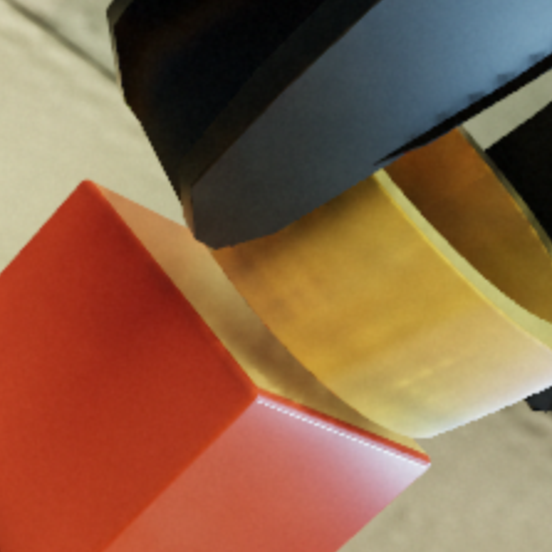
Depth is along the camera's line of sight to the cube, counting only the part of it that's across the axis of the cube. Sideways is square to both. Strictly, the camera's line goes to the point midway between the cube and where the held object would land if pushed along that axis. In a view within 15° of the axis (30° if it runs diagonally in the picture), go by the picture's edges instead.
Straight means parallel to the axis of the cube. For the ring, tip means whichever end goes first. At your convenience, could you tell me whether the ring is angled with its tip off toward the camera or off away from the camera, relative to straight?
Away
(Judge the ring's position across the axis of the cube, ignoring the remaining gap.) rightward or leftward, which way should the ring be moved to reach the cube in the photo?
rightward
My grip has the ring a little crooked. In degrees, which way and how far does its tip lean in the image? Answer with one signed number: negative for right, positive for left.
13°
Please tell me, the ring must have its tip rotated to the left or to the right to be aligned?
To the right.
